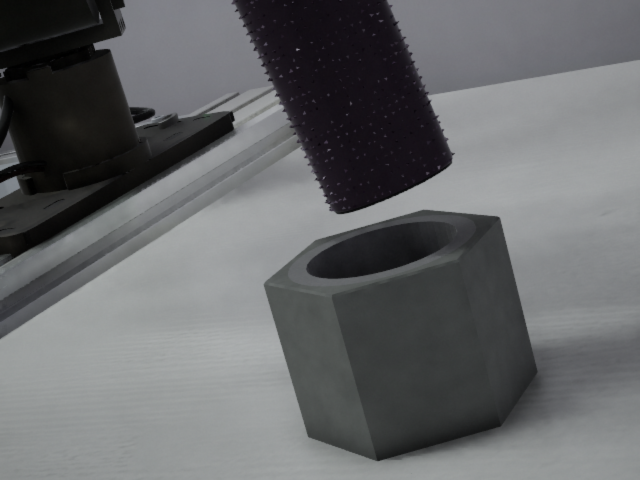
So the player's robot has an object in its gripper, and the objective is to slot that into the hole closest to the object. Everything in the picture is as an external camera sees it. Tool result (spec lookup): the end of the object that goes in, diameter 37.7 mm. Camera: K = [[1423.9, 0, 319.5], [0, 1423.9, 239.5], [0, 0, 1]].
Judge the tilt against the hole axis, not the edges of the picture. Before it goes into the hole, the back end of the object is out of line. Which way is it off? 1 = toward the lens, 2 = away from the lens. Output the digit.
2
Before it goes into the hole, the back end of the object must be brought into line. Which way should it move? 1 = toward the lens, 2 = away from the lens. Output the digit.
1
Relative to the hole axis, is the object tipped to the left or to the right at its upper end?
left
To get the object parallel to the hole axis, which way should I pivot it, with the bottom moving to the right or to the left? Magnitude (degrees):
left, 9°
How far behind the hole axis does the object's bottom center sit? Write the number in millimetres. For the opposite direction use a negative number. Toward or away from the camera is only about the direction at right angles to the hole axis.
-1
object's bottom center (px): [394, 187]
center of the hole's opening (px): [381, 249]
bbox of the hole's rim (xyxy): [306, 221, 456, 278]
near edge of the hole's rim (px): [386, 270]
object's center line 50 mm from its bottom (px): [316, 13]
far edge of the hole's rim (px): [376, 229]
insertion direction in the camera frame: [0.26, 0.93, 0.25]
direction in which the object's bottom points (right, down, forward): [0.41, 0.90, 0.14]
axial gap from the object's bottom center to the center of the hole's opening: 16 mm
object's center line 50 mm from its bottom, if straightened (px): [346, 4]
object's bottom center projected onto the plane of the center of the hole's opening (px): [408, 243]
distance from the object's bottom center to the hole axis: 8 mm
